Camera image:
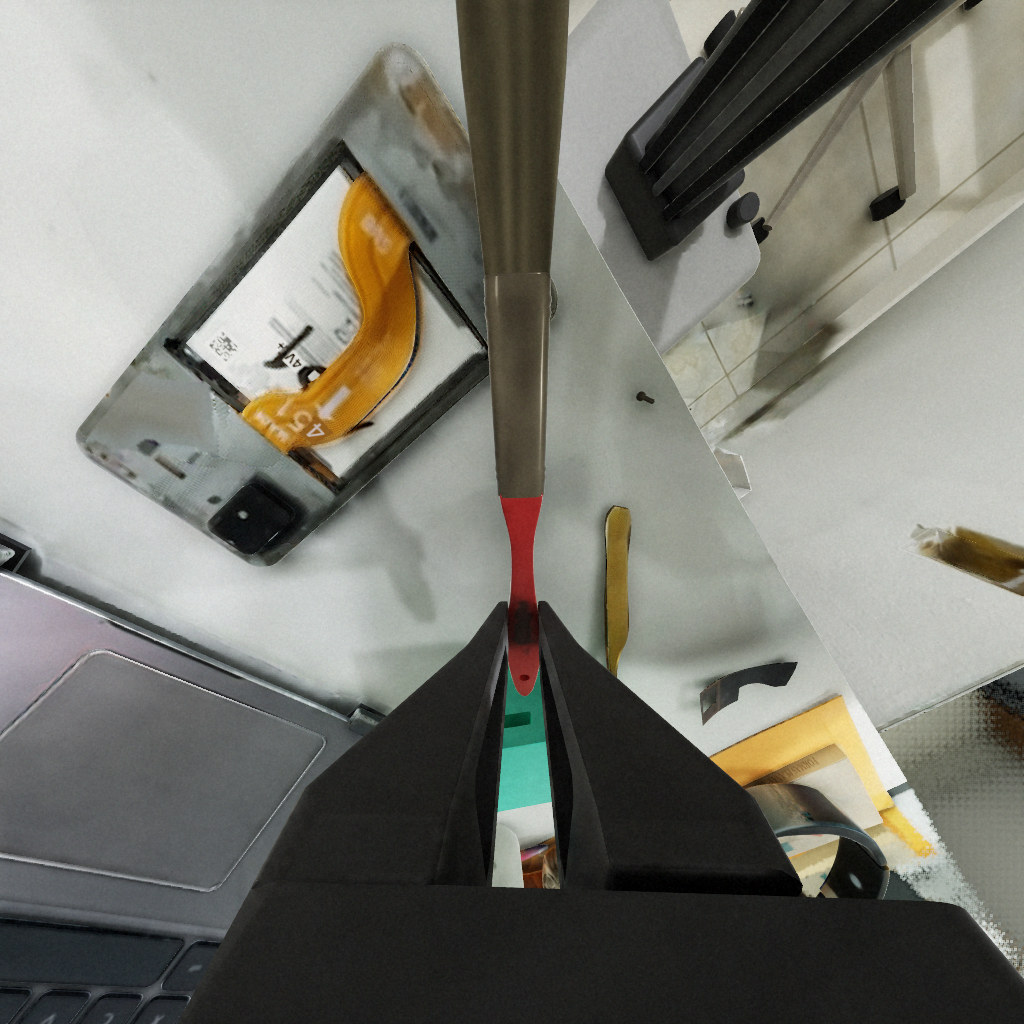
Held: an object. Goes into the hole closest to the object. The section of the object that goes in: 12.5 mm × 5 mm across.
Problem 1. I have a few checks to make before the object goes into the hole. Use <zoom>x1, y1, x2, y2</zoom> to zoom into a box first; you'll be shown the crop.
<zoom>440, 590, 640, 790</zoom>
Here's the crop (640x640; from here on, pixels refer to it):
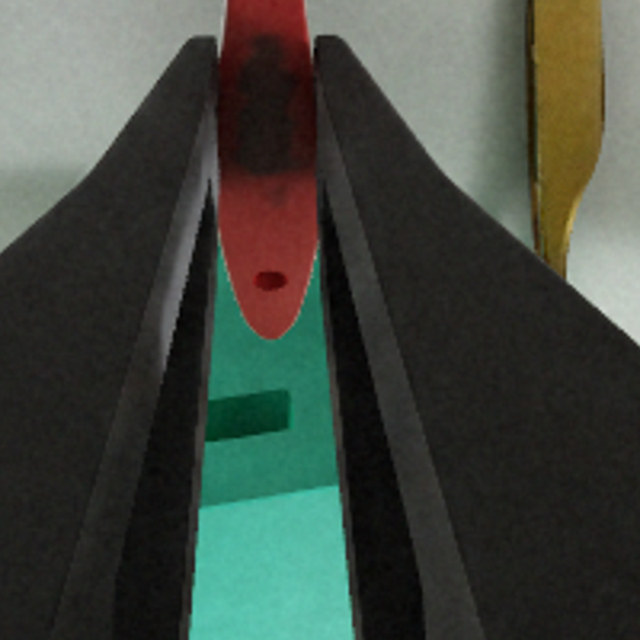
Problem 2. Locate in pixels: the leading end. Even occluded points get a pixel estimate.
(270, 323)
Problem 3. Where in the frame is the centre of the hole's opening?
(246, 415)
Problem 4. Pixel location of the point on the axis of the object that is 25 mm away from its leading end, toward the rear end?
(268, 210)
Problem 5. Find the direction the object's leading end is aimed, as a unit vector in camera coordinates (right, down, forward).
[0.03, 0.85, 0.52]
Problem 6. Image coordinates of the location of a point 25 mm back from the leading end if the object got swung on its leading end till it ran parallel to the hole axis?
(268, 187)
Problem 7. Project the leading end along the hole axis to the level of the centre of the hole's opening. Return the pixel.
(271, 402)
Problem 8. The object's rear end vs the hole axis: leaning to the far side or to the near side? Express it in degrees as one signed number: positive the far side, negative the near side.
-8
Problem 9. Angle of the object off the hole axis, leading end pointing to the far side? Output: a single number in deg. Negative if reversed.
8
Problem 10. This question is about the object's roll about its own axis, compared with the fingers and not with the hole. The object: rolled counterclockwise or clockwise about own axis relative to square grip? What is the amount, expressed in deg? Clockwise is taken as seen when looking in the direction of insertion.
2° counterclockwise
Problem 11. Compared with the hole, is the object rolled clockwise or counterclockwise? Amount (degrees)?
8° clockwise
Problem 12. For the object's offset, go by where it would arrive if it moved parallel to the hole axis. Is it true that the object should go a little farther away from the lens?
No
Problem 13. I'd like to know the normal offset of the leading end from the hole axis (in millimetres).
4
